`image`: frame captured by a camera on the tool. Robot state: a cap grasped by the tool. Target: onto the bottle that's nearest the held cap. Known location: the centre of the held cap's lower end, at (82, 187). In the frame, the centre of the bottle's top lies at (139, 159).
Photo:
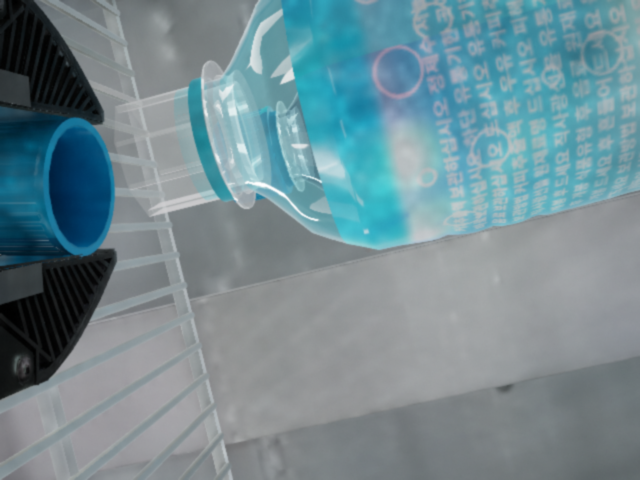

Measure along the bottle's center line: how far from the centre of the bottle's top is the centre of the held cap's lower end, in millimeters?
16.2 mm
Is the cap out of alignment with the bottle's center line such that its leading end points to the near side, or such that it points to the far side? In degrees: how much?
6° to the near side
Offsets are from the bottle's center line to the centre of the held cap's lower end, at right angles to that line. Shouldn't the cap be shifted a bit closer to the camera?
Yes
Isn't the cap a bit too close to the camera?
No
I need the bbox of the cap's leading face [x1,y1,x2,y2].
[44, 117, 114, 256]
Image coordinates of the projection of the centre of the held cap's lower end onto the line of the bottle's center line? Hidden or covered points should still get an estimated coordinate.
(70, 177)
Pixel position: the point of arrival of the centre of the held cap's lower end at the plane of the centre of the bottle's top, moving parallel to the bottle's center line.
(149, 170)
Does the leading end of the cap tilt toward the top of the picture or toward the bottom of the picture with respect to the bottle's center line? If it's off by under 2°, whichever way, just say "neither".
Down
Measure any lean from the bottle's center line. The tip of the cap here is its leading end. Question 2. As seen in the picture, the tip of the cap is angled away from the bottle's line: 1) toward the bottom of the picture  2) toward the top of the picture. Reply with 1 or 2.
1
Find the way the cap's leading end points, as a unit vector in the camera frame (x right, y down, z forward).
[0.98, -0.02, -0.20]
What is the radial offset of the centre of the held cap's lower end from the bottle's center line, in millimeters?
5.4
